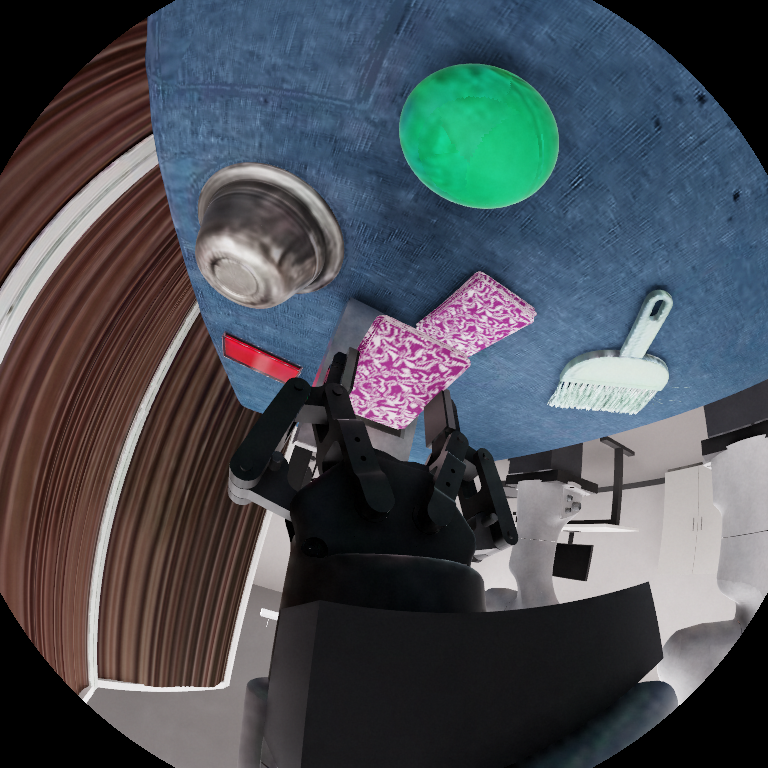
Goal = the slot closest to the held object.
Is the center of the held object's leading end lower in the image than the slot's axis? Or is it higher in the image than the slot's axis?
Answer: Higher
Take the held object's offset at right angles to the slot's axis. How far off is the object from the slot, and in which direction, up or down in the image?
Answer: 3 mm up
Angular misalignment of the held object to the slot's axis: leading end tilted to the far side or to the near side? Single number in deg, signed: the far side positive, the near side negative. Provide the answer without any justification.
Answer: -10
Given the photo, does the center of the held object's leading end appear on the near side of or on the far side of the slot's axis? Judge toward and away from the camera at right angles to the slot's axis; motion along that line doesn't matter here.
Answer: Near side
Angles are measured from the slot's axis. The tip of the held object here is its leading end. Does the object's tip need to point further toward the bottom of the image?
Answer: No
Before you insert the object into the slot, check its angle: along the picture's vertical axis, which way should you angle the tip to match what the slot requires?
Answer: Up
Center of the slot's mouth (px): (365, 419)
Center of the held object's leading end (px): (364, 415)
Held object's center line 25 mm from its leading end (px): (378, 398)
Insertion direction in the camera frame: [-0.44, 0.27, 0.86]
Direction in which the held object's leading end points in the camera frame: [-0.44, 0.55, 0.71]
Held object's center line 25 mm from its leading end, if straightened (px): (378, 408)
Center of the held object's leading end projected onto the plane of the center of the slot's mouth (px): (362, 416)
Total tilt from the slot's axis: 18 degrees
